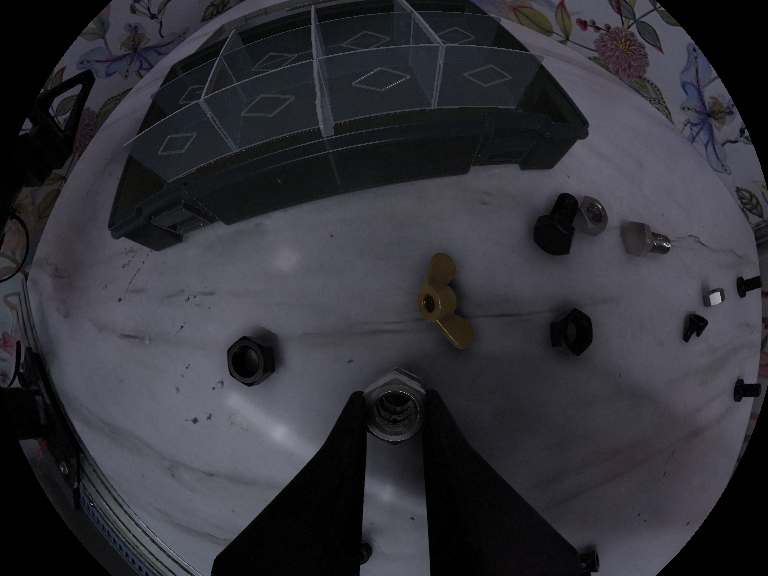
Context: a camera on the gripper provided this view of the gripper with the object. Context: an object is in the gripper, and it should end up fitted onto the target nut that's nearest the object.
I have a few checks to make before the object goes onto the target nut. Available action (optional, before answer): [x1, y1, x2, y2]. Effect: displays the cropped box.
[310, 320, 430, 440]
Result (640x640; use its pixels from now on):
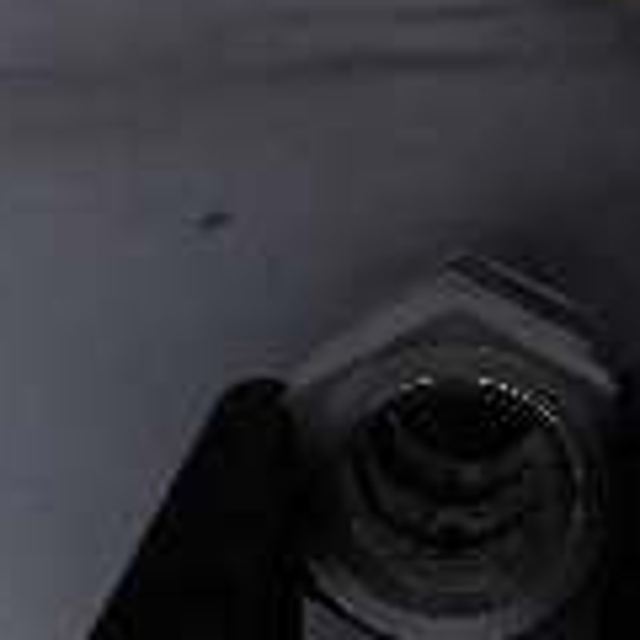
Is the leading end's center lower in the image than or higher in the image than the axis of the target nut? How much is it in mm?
0 mm
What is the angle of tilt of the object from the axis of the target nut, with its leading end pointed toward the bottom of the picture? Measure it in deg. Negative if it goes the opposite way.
-3
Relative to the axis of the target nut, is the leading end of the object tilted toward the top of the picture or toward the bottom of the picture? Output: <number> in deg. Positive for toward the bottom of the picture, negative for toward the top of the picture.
-3
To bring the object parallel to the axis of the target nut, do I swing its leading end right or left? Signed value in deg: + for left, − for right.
-1
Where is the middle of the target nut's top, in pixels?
x=452, y=451
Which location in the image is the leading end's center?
x=450, y=454
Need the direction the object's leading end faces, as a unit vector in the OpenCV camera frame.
[0.02, 0.16, 0.99]
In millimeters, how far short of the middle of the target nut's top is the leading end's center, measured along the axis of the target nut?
Can't tell exactly when looking along the axis: probably 0 to 10 mm. A side view would help.
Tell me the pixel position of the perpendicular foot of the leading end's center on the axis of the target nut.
x=452, y=460
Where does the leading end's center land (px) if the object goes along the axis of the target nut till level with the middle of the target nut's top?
x=450, y=445
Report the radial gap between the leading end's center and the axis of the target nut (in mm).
0
